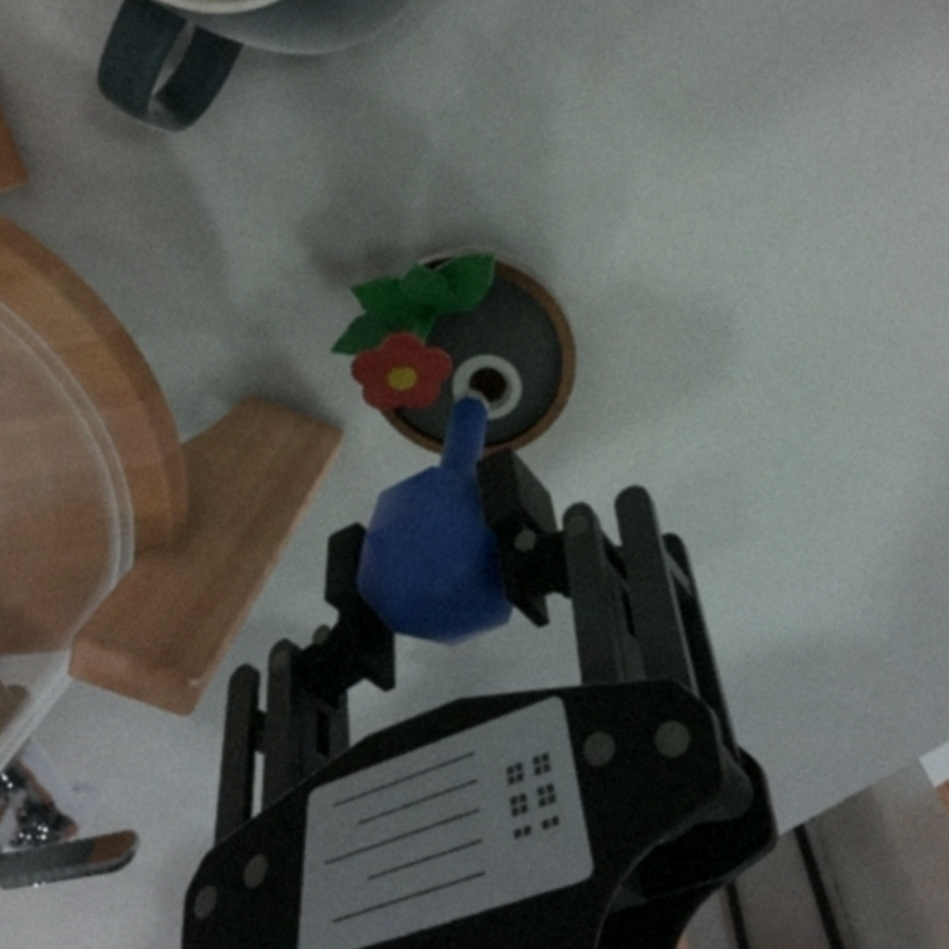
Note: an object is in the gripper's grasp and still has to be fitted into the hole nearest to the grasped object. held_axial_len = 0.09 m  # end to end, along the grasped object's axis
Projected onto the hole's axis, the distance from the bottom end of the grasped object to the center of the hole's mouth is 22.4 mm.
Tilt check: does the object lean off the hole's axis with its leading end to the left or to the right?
Left
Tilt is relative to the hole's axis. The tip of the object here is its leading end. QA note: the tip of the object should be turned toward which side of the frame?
Right
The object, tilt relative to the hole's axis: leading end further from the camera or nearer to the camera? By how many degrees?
3 deg nearer
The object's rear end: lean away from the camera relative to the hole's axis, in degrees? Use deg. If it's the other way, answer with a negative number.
3
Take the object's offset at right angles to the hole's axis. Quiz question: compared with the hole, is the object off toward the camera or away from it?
Toward it
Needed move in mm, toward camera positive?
-3.4 mm
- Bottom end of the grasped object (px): [471, 402]
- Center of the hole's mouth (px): [486, 387]
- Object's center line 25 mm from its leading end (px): [463, 443]
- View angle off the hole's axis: 22 deg
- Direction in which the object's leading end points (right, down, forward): [0.08, -0.45, 0.89]
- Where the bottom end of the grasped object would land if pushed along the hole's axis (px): [478, 375]
